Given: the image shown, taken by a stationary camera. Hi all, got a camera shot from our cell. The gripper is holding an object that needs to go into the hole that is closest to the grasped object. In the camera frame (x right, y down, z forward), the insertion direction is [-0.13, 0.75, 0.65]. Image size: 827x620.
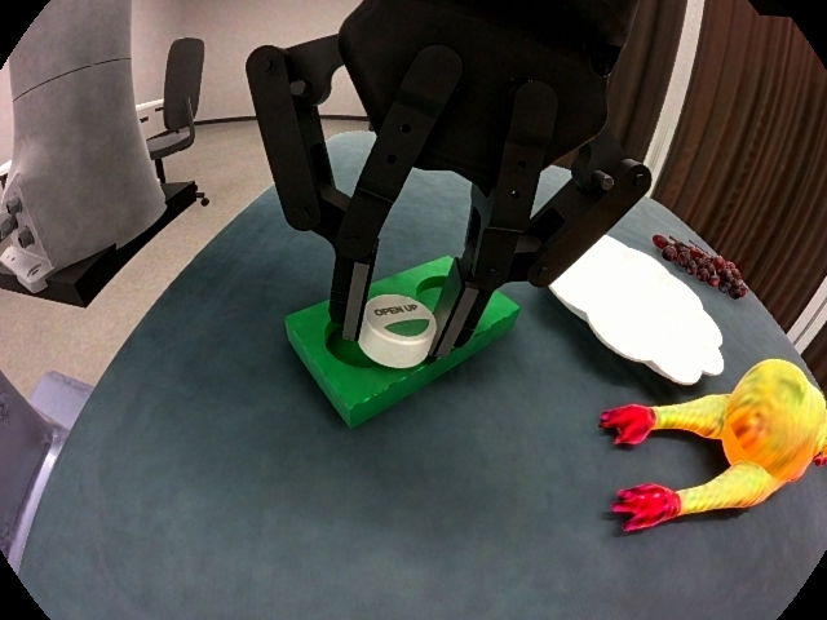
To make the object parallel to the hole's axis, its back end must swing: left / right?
left
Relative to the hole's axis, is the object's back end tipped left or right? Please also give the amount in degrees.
right, 8 deg
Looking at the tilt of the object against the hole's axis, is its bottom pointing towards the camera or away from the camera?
towards
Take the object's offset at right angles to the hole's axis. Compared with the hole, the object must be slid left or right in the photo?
Left
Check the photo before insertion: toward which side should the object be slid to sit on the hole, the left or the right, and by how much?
The left, 12.6 mm
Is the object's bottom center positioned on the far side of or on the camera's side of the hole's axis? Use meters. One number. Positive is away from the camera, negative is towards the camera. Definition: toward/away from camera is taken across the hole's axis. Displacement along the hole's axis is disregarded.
-0.0045
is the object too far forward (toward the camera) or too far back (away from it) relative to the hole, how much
too far forward, 4.5 mm
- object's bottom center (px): (393, 340)
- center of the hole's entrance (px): (365, 335)
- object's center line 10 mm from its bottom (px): (398, 323)
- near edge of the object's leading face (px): (393, 367)
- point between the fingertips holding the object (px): (398, 323)
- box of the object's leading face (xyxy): [357, 316, 428, 368]
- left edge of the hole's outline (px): (324, 331)
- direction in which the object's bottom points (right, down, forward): [-0.26, 0.77, 0.59]
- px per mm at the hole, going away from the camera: 1.6
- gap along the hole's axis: 0.0028 m
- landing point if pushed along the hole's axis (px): (392, 344)
